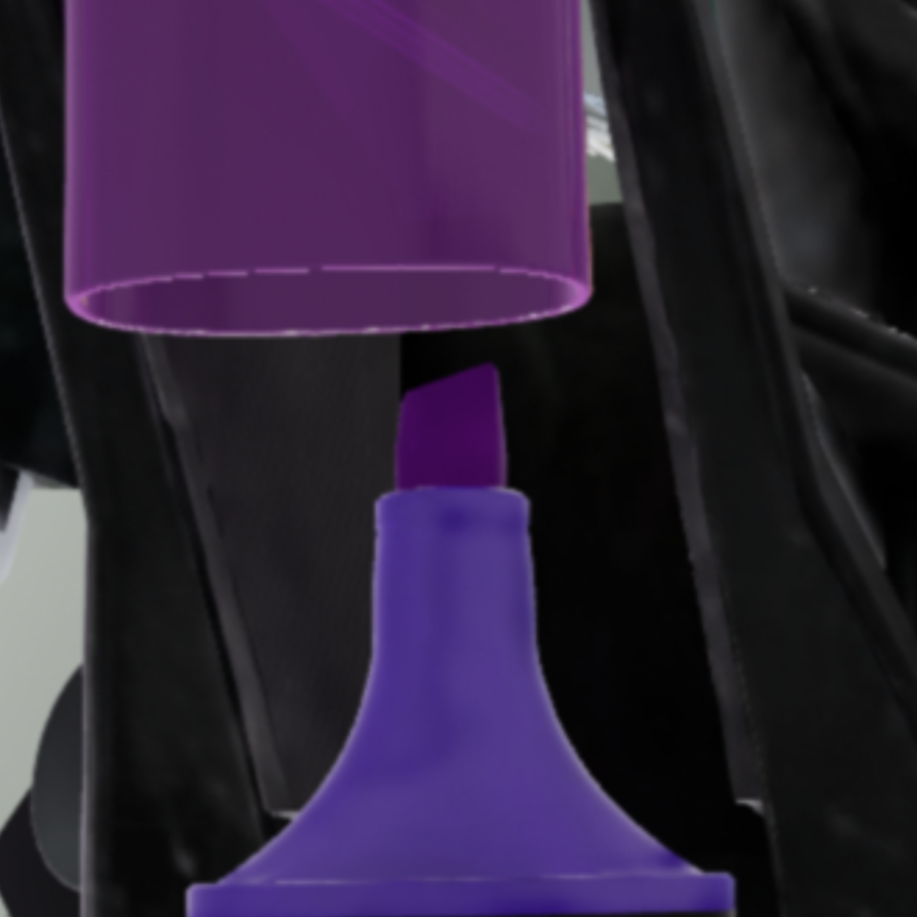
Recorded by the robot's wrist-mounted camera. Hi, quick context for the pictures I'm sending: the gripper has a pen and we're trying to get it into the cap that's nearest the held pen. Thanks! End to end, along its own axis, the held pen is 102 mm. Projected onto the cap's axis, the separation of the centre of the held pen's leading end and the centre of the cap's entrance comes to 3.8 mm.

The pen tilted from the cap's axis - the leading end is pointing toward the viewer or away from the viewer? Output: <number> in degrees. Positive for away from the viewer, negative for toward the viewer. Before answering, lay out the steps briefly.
If it were straight, the pen would be seen about 79° from end-on
It's seen about 80° from end-on
Its tail end leans 80 - 79 = 1° away from the viewer, so its leading end points toward the viewer
So: -1

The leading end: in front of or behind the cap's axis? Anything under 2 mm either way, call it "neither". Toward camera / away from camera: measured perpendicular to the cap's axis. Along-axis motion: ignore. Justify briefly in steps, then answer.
Leading end at (451, 365), cap at (329, 302)
Gap along the axis ≈ 3.8 mm
Pushed straight in, it lands at (449, 289)
Its miss has a component of 11.9 px toward the viewer
Scale that way ≈ 4.15 px/mm
Offset = 11.9 / 4.15 = 2.9 mm
So: in front

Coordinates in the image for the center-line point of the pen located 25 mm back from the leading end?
(461, 861)

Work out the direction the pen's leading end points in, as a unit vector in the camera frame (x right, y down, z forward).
[-0.02, -1.00, 0.00]

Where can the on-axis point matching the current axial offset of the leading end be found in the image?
(330, 377)

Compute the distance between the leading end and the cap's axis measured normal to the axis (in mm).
6.8 mm
